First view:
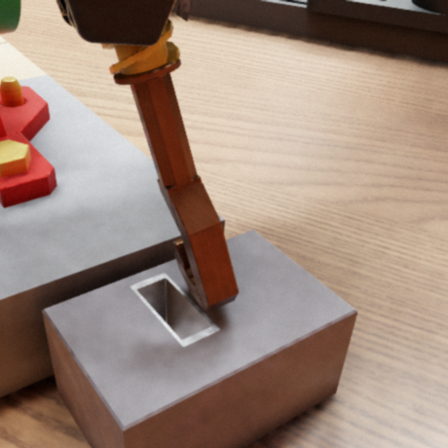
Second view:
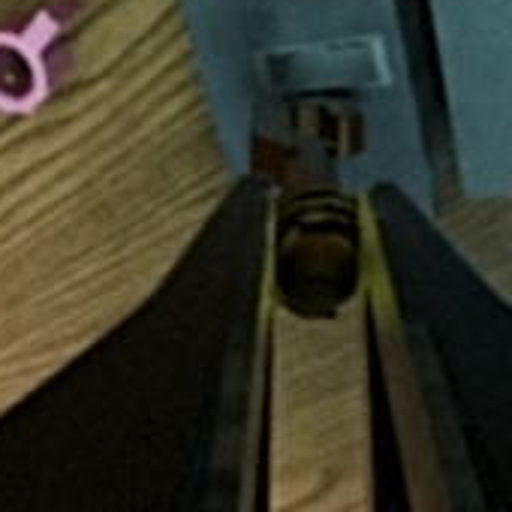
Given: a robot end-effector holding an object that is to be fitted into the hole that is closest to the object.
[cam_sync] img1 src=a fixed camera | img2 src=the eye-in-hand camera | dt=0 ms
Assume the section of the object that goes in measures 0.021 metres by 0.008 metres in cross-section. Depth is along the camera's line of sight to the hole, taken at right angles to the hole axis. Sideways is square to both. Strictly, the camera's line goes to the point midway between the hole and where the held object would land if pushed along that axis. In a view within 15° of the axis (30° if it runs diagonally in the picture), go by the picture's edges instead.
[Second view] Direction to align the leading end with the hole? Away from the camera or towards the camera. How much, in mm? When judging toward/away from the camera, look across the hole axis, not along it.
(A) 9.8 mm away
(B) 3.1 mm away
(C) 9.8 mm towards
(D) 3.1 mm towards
C
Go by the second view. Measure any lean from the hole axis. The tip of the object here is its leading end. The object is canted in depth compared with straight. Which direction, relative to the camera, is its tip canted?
Away from the camera
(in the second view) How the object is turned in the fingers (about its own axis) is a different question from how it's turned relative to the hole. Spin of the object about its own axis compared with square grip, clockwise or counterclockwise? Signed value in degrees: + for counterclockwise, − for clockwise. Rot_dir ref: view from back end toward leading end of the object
0
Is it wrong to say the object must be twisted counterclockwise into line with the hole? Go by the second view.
No
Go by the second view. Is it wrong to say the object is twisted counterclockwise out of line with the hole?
Yes
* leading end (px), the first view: (212, 296)
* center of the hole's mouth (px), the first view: (173, 307)
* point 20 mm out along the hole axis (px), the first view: (172, 242)
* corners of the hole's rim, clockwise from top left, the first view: (136, 289), (165, 277), (212, 326), (181, 340)
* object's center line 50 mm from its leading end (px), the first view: (156, 103)
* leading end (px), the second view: (307, 116)
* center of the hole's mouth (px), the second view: (321, 68)
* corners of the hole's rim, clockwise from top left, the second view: (263, 54), (371, 39), (380, 81), (274, 95)
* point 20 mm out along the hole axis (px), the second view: (300, 113)
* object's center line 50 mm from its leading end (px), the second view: (313, 210)
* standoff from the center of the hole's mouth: 2.5 mm
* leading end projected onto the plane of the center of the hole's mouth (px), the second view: (310, 110)
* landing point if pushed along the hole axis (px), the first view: (211, 304)
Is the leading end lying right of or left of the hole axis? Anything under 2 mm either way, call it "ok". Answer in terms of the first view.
right
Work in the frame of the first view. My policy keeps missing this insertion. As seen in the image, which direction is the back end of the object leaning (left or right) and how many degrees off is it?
Left, 15 degrees
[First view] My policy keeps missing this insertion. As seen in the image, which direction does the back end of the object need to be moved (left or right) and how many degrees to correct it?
Right, 15 degrees
